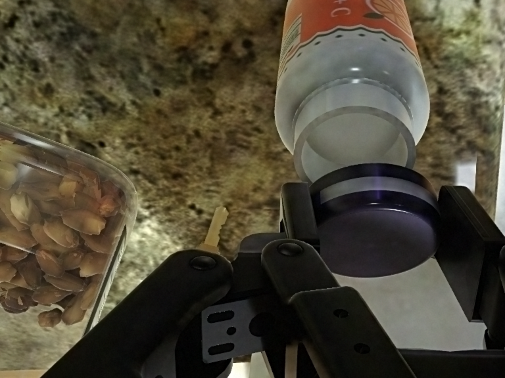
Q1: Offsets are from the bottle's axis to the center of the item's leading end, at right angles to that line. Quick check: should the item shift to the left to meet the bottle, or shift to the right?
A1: It should shift to the left.
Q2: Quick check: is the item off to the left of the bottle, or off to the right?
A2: It's off to the right.
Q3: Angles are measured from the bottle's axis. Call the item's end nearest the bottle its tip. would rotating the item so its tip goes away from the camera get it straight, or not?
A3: yes
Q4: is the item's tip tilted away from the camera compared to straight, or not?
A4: no
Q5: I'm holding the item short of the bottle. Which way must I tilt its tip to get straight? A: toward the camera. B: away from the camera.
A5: B
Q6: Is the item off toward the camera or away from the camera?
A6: away from the camera
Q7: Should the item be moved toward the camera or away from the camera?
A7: toward the camera
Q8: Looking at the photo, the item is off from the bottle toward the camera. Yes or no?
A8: No
